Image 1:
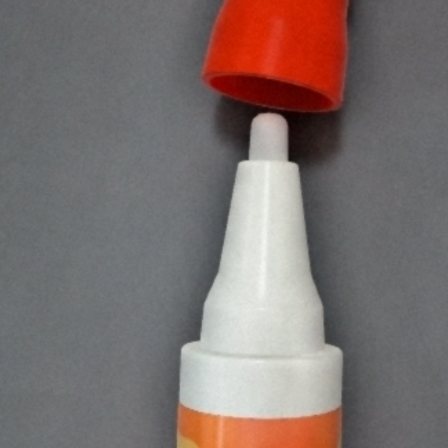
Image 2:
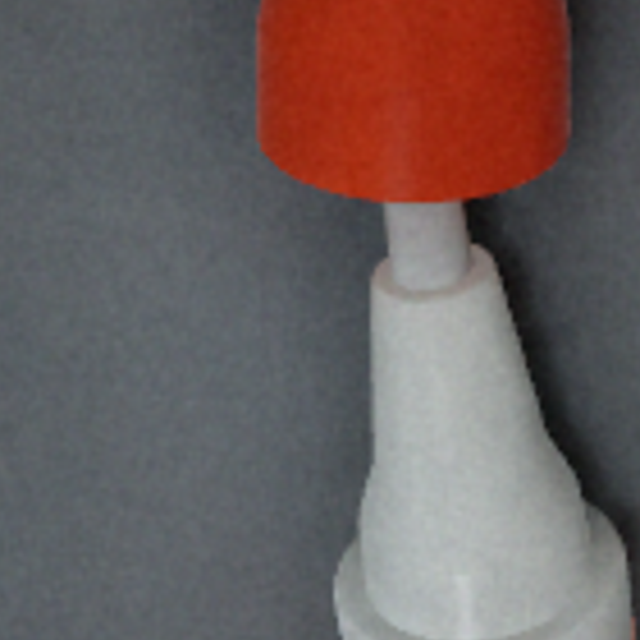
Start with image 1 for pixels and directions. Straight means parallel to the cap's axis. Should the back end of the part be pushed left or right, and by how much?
Left, 8°
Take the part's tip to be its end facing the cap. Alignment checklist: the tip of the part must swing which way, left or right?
right
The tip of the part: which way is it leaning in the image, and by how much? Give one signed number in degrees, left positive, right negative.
8°
